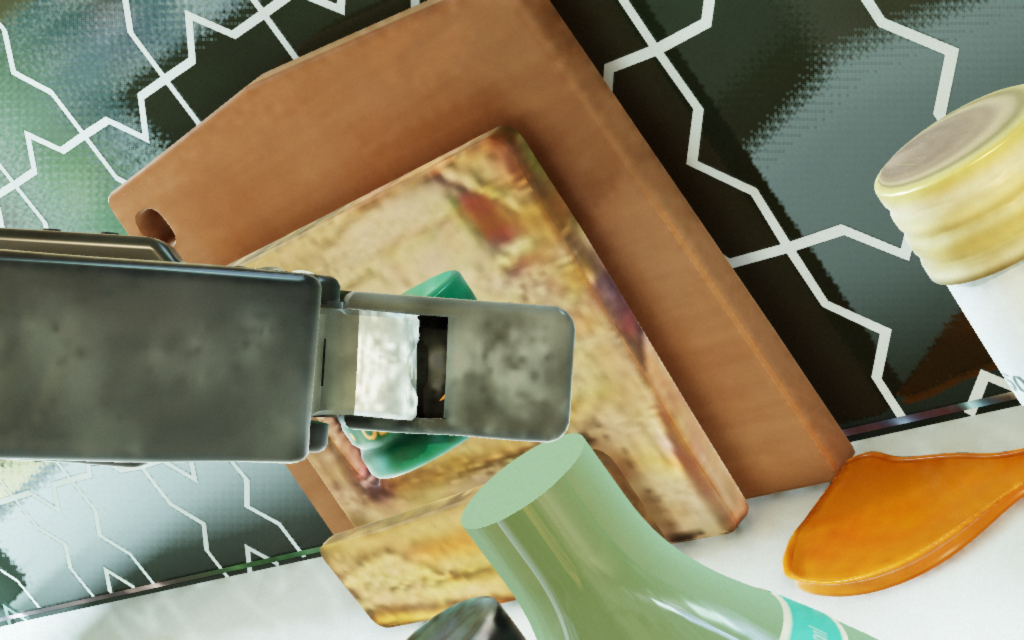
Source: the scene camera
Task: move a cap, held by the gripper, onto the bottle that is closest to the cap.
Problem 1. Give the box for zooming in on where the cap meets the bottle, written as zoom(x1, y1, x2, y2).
zoom(250, 260, 630, 640)
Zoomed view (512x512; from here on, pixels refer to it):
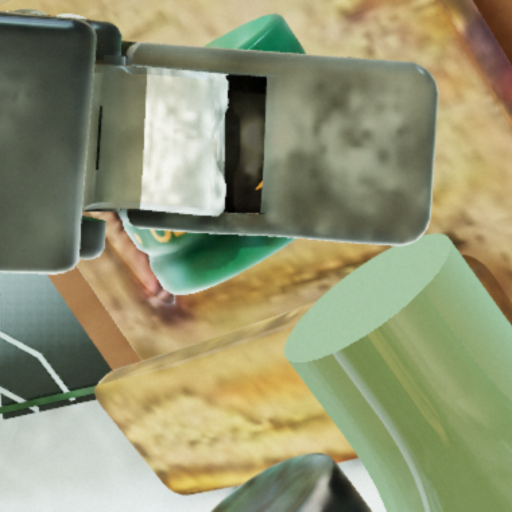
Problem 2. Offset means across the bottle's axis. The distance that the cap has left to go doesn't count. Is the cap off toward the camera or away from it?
away
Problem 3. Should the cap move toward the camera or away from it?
toward
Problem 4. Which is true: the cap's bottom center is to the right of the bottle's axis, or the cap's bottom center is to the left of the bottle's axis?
left
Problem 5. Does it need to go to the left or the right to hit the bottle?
right
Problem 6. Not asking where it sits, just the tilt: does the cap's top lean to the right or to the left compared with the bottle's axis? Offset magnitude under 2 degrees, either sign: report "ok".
right
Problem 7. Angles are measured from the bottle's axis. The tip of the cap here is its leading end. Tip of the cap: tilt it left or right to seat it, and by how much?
Right by 3°
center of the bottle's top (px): (366, 296)
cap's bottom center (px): (273, 229)
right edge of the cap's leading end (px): (375, 163)
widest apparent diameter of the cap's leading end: 245 px
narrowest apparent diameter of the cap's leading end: 43 px
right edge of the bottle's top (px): (449, 236)
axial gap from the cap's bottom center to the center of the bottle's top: 12.0 mm
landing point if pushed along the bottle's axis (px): (326, 303)
